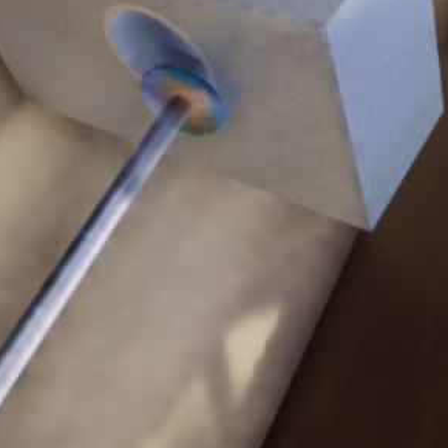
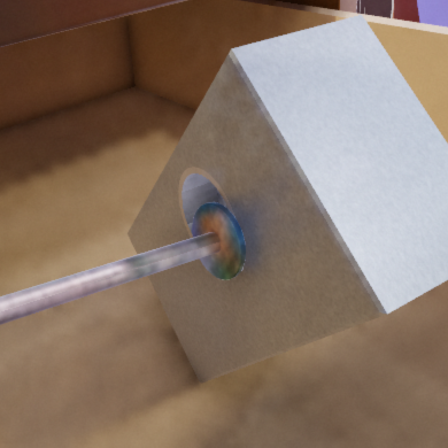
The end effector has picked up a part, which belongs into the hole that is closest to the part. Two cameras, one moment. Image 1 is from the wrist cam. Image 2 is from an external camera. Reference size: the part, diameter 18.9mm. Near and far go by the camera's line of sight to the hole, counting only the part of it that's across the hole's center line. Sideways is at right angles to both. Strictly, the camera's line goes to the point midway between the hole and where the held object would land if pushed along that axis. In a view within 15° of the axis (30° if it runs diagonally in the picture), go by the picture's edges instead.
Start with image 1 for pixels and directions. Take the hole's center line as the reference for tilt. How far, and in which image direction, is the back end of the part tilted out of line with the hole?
4° to the right

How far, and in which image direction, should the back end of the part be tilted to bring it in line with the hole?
4° to the left

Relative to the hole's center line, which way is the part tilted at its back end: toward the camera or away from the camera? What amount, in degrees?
toward, 8 degrees

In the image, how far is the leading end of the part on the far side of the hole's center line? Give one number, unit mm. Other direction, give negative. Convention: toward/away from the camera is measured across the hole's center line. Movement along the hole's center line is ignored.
1.6

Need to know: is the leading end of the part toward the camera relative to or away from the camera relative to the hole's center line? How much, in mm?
away, 1.6 mm

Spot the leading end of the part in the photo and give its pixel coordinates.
(184, 97)

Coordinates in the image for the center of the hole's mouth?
(158, 57)

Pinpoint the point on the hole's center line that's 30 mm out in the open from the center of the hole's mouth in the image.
(65, 166)

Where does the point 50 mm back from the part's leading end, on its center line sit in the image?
(48, 302)

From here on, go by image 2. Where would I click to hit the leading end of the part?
(221, 240)

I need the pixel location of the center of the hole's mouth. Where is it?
(207, 219)

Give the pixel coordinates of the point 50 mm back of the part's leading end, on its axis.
(19, 304)

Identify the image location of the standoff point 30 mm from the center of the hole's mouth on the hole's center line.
(100, 262)

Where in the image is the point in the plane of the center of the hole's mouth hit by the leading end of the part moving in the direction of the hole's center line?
(229, 236)

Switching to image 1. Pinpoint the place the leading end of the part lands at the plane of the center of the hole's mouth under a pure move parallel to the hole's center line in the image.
(191, 89)

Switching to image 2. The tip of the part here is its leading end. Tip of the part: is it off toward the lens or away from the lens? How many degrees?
Away from the lens, 7°
